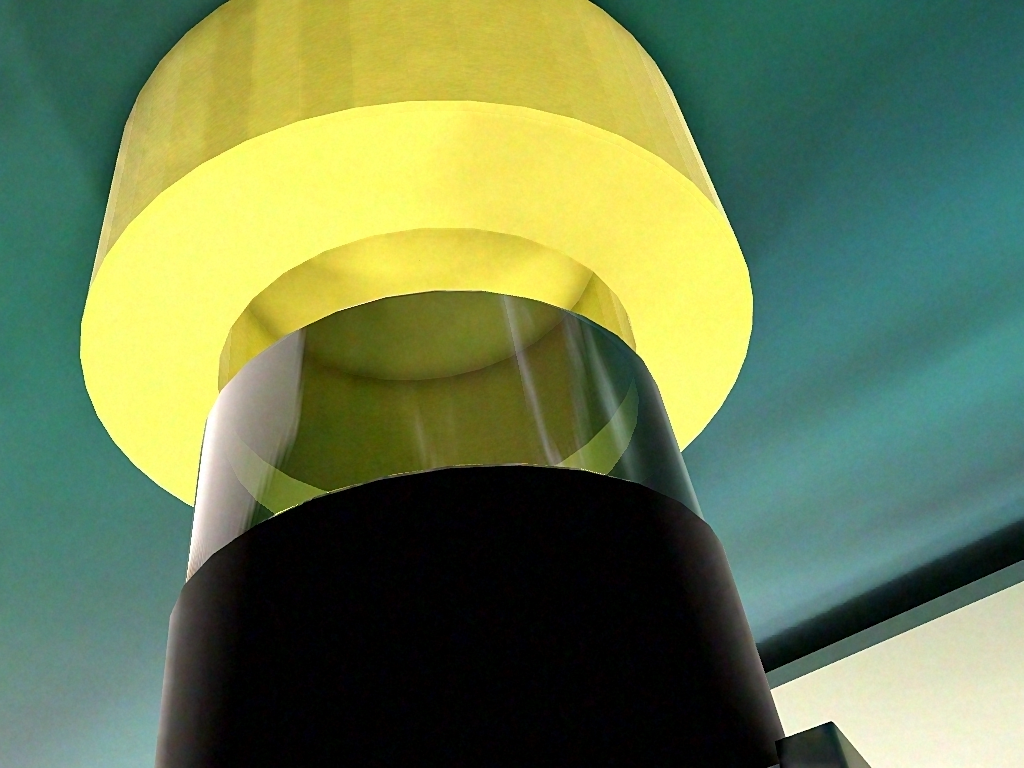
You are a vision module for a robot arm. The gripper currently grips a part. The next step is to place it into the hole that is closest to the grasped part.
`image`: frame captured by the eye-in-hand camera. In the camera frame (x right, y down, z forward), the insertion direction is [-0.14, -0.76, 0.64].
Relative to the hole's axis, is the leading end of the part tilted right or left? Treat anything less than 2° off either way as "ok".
ok
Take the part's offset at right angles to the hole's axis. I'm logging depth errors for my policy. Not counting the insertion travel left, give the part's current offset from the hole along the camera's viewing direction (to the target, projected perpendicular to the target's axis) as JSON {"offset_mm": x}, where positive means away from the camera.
{"offset_mm": -15.4}
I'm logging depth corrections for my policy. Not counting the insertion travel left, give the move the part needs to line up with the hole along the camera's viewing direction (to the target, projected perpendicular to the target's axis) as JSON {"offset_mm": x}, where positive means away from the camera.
{"offset_mm": 15.4}
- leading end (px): (437, 439)
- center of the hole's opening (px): (433, 387)
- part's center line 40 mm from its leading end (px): (471, 742)
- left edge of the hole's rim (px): (223, 409)
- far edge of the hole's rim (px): (445, 500)
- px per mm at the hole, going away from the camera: 4.0
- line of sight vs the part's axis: 53°
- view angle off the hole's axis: 50°
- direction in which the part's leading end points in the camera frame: [-0.14, -0.75, 0.64]
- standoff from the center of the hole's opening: 2.19 cm
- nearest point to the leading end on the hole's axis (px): (445, 502)
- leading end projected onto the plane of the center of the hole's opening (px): (424, 320)
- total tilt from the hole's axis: 1°
